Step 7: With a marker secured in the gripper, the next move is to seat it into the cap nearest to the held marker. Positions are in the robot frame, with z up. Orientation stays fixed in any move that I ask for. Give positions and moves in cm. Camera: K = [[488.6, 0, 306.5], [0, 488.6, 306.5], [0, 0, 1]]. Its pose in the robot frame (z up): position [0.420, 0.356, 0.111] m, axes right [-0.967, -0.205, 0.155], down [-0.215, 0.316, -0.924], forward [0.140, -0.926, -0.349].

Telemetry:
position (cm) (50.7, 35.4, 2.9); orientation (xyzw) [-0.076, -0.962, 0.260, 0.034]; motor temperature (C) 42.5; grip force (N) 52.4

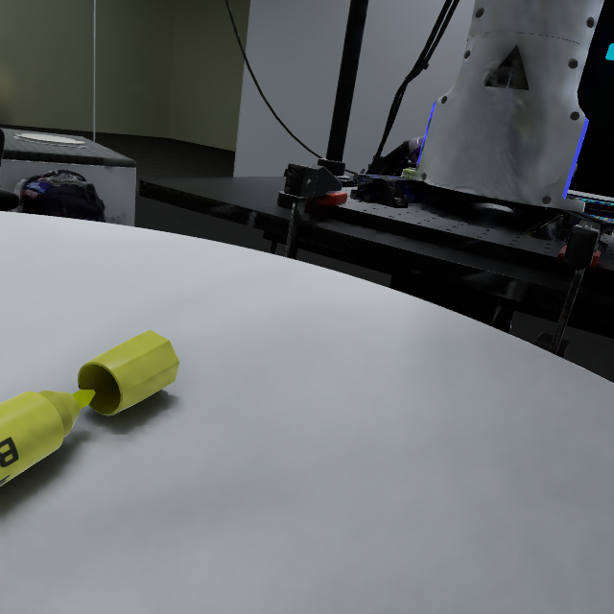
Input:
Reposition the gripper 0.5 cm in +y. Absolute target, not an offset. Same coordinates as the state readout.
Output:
(50.7, 35.9, 2.9)
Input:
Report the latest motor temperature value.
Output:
42.5 C
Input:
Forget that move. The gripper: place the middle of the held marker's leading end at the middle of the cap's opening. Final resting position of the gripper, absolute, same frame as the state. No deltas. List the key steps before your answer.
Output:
Now at (50.7, 35.4, 2.9)
Move by (-0.1, -0.2, 0.0)
x: 50.7 - 0.1 = 50.6
y: 35.4 - 0.2 = 35.2
z: 2.9 + 0.0 = 2.9
=> (50.6, 35.2, 2.9)
